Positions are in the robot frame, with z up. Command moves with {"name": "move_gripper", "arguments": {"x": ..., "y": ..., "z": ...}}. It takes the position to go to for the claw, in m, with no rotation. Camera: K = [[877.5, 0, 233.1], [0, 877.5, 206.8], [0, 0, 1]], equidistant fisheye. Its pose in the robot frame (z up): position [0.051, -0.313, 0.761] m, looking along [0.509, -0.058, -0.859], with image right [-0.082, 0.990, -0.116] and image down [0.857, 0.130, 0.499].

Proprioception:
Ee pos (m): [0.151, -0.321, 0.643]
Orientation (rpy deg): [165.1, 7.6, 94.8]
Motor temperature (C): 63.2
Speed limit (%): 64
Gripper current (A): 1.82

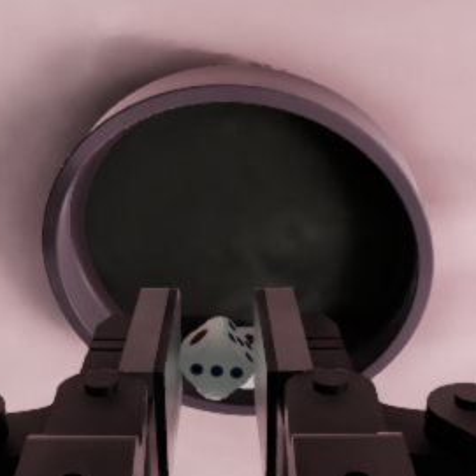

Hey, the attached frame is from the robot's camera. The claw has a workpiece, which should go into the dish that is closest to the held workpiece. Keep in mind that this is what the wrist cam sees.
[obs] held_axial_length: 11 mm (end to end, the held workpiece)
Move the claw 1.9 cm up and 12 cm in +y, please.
{"name": "move_gripper", "arguments": {"x": 0.151, "y": -0.201, "z": 0.662}}
